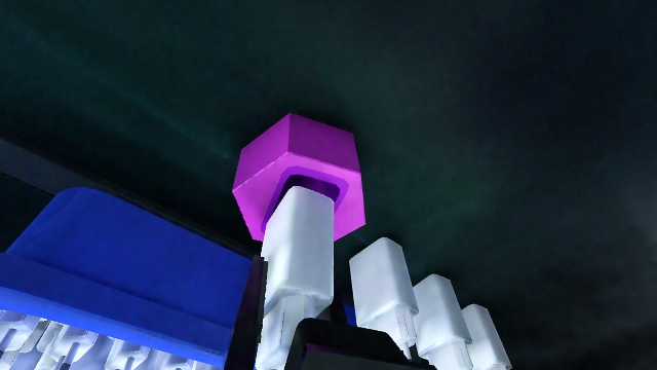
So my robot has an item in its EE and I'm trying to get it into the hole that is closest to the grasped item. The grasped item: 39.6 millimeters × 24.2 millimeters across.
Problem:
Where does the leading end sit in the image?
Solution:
[298, 213]

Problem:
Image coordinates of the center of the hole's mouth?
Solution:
[302, 209]

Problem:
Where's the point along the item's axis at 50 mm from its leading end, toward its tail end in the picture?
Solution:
[289, 303]

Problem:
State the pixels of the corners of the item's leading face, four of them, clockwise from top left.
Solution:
[293, 181], [337, 198], [303, 241], [263, 227]

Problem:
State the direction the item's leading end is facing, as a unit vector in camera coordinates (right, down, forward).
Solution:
[0.02, -0.69, 0.72]

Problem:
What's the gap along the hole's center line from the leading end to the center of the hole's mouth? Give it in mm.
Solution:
3.6 mm

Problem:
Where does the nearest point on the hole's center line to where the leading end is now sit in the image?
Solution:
[302, 214]

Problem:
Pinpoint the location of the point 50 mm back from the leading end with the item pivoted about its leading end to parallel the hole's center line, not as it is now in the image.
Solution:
[297, 300]

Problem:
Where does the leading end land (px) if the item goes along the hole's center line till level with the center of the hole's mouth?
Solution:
[298, 209]

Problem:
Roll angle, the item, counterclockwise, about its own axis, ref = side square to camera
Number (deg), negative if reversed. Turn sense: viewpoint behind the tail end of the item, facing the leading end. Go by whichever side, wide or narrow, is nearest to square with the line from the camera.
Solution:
-21

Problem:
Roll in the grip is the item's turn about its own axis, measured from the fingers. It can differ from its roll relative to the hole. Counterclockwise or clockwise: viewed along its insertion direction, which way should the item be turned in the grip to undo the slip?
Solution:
It should be turned counterclockwise in the grip.

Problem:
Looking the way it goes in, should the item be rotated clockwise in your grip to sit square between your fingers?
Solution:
No

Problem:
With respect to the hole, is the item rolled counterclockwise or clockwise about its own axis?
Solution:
clockwise

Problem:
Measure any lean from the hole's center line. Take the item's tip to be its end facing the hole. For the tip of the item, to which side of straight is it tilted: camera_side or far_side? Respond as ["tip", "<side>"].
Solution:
["tip", "camera_side"]

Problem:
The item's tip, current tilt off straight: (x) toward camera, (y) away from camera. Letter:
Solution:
x

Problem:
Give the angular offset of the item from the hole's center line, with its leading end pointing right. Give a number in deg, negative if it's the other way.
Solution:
+4

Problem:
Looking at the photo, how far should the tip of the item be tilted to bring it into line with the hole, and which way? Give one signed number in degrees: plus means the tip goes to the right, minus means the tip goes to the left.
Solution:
-4°

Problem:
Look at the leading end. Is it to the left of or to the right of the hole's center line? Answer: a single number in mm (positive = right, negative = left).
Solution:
-2.0

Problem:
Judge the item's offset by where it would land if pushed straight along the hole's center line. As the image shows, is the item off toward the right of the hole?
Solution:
No
